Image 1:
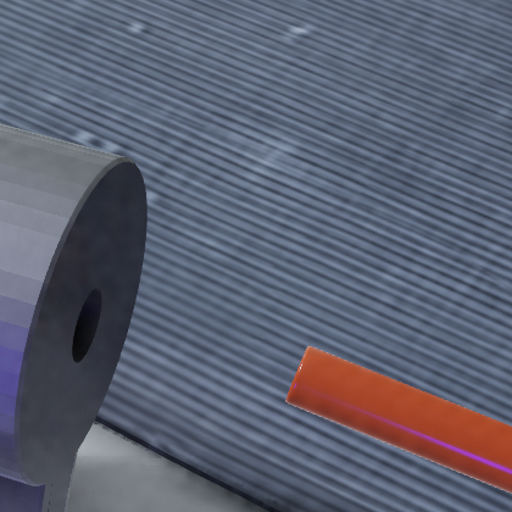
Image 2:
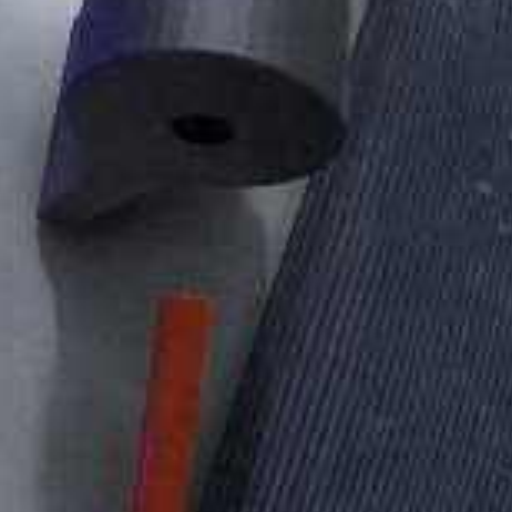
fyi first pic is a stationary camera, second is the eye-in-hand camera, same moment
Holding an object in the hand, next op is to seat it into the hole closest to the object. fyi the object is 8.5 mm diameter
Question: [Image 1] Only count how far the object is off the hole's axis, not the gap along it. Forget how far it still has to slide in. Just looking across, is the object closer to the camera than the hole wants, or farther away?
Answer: closer
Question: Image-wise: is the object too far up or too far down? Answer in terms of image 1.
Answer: Too far up
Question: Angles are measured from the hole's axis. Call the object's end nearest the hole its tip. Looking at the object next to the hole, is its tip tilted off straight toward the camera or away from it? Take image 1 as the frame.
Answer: Its tip is tilted off toward the camera.
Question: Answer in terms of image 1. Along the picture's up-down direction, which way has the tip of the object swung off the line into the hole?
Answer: Upward
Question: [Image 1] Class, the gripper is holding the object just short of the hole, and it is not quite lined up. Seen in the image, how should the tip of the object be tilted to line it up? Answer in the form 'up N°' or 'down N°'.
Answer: down 5°
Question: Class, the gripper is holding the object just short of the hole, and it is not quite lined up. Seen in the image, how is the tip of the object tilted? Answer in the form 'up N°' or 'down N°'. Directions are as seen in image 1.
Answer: up 5°
